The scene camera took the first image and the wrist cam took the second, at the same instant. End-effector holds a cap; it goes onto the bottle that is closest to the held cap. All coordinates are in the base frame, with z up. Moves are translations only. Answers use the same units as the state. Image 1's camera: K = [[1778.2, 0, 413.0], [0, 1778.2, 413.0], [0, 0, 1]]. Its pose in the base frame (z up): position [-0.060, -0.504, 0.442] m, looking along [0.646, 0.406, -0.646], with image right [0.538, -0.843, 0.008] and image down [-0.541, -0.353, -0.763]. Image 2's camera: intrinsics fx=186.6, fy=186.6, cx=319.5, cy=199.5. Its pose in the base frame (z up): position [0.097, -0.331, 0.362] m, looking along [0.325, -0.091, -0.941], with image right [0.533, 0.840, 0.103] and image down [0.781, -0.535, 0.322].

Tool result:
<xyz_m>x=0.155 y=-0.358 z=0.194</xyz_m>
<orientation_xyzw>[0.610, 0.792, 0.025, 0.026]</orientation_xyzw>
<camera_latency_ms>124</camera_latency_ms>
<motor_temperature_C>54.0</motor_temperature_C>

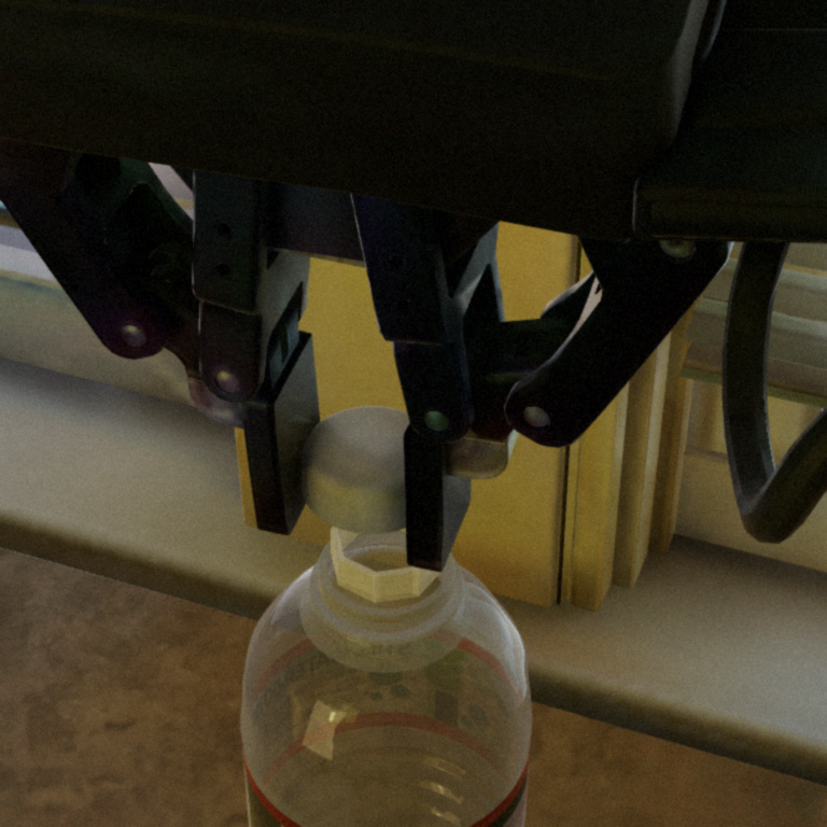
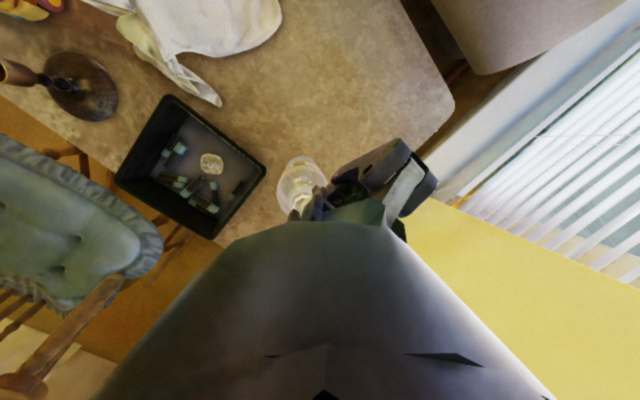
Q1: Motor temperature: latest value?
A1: 54.0 C
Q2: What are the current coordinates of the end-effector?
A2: x=0.155 y=-0.358 z=0.194
